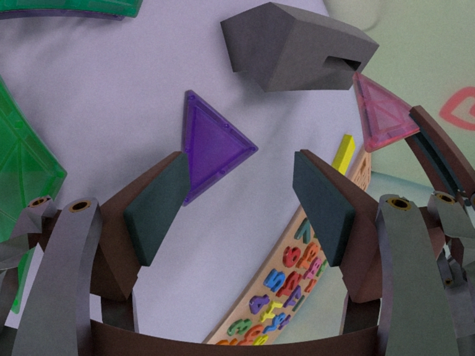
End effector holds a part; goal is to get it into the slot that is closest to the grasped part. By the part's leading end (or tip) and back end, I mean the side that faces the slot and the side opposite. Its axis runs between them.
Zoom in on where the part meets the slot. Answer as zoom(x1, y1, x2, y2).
zoom(300, 30, 430, 160)
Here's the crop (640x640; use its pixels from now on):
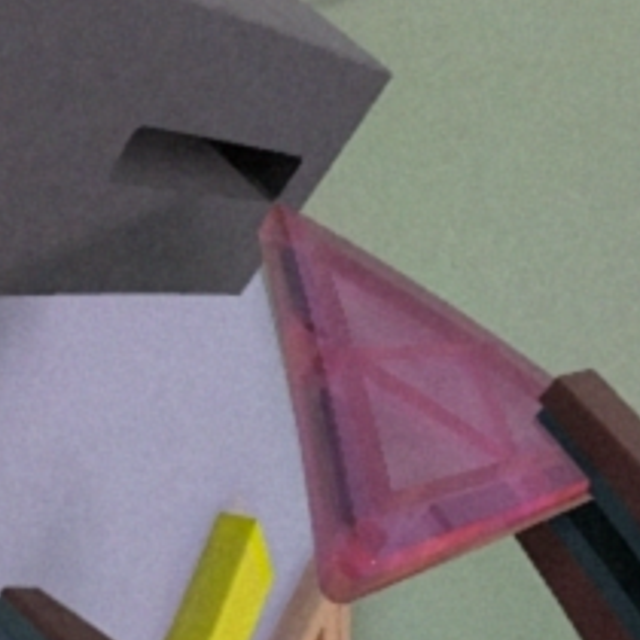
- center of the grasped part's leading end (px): (268, 217)
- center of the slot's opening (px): (214, 167)
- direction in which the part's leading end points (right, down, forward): [-0.42, -0.81, 0.42]
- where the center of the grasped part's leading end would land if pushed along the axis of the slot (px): (221, 171)
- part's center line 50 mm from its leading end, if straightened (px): (516, 510)
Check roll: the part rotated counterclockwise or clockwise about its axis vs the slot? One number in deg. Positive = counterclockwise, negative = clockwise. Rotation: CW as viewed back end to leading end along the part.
1
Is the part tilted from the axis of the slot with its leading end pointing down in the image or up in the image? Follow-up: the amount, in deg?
down, 3°
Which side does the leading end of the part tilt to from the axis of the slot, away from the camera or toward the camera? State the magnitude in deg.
away, 1°
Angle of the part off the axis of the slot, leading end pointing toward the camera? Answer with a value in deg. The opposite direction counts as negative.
-1
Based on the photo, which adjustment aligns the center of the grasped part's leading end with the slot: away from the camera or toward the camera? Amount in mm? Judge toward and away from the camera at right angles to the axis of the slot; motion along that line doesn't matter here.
toward, 2.2 mm
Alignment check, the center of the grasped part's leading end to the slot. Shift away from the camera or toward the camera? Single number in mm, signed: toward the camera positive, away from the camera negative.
2.2
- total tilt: 4°
